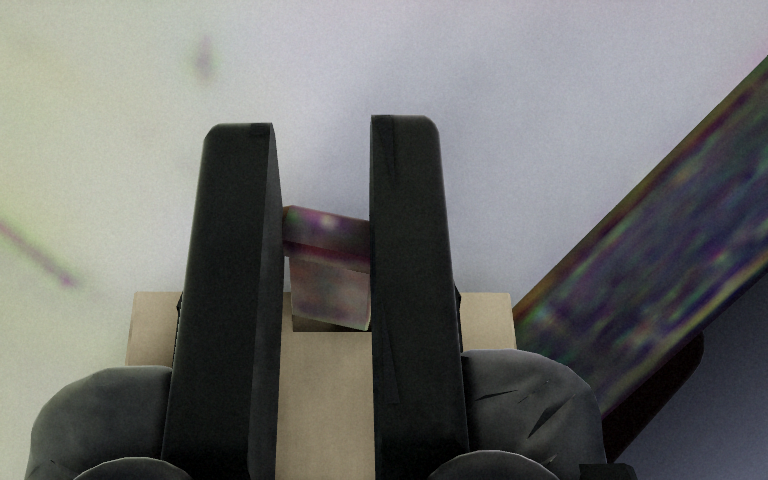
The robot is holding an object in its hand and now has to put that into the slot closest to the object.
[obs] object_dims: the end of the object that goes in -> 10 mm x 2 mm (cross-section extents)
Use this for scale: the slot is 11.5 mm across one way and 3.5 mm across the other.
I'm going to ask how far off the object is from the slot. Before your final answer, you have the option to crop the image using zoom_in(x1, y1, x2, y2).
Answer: zoom_in(260, 180, 420, 340)
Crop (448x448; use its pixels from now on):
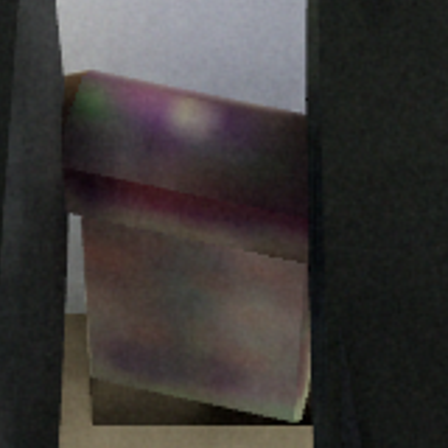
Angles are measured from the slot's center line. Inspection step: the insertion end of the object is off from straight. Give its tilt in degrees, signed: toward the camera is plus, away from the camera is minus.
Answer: 2°
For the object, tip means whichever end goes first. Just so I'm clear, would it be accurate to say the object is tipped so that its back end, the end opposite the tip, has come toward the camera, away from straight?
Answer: No
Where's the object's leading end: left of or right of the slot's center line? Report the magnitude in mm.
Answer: Left, 1 mm
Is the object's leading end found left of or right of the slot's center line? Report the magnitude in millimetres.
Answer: Left, 1 mm
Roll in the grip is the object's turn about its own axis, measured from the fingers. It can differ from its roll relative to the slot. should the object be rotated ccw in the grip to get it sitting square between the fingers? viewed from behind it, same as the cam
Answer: yes
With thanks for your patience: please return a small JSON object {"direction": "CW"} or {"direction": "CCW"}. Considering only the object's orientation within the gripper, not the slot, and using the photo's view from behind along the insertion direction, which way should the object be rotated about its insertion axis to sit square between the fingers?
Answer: {"direction": "CCW"}
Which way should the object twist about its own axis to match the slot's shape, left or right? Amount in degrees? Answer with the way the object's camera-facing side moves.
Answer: Right, 15 degrees
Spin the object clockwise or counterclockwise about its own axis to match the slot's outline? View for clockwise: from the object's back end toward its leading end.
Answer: Counterclockwise
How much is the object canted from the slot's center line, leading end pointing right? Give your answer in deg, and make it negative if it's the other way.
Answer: +1
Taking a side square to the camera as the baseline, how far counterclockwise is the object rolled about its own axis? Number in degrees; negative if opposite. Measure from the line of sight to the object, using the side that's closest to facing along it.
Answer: -14
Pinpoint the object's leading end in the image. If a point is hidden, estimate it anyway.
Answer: (198, 385)
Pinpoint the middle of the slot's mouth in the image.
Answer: (212, 392)
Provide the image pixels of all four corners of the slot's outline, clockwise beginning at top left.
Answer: (89, 359), (335, 359), (337, 425), (87, 425)
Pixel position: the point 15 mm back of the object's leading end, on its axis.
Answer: (199, 200)
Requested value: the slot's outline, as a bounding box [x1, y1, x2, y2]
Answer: [87, 359, 337, 425]
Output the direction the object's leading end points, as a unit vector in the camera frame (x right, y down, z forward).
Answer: [-0.05, 0.58, 0.81]
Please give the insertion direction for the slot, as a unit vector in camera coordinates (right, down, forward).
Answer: [-0.06, 0.55, 0.83]
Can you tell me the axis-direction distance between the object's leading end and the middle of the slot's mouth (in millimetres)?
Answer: 1 mm
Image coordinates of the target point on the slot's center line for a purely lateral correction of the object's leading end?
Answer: (213, 382)
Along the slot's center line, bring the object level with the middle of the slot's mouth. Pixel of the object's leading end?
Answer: (197, 395)
